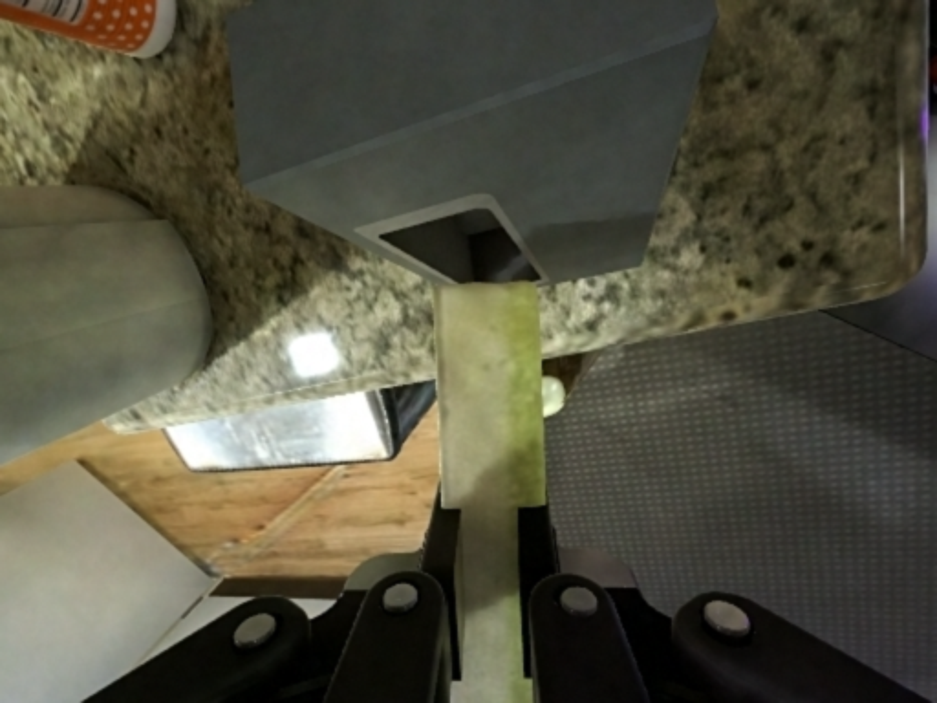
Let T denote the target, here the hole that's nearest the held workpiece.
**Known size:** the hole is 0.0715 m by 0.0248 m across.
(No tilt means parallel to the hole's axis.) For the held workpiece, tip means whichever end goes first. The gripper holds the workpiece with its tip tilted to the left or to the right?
The tip is tilted to the right.

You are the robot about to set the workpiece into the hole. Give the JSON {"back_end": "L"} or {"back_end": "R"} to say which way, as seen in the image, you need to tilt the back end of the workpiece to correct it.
{"back_end": "R"}

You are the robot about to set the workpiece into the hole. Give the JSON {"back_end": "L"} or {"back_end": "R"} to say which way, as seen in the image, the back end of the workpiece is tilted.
{"back_end": "L"}

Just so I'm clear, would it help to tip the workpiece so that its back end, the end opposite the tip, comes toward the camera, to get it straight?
Yes
